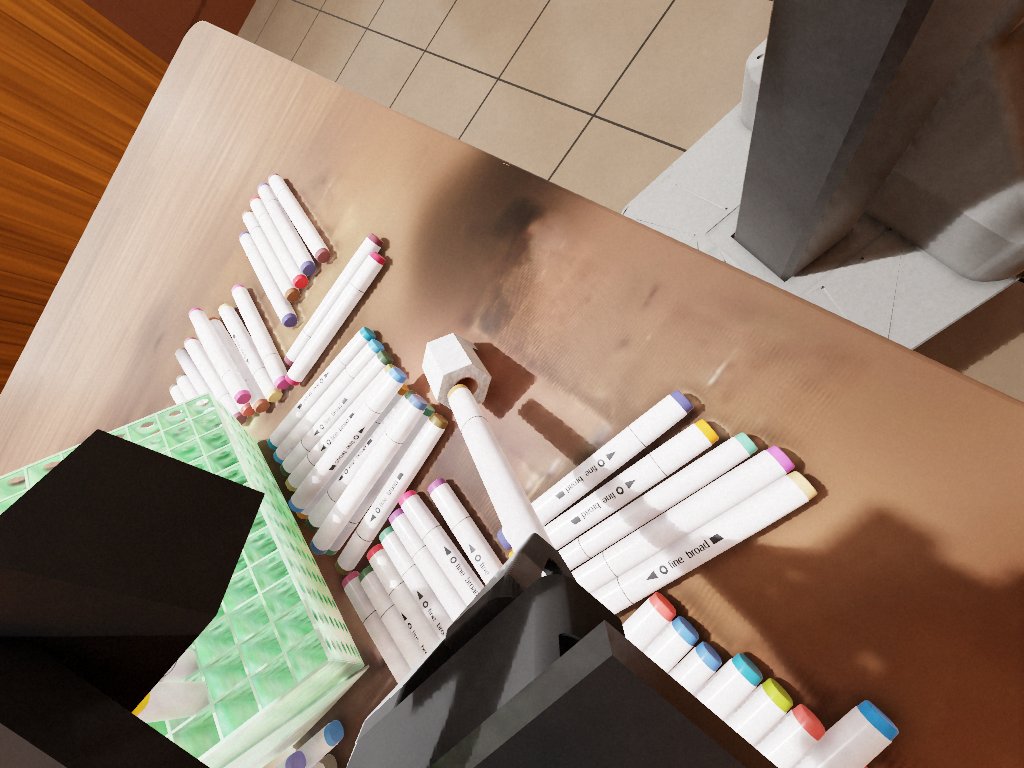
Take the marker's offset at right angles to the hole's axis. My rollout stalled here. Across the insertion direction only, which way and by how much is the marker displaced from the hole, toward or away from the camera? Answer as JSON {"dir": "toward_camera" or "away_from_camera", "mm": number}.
{"dir": "toward_camera", "mm": 4}
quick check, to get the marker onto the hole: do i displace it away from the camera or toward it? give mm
away from the camera, 4 mm
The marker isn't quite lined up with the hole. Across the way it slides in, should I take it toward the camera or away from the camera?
away
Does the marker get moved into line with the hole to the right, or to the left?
right
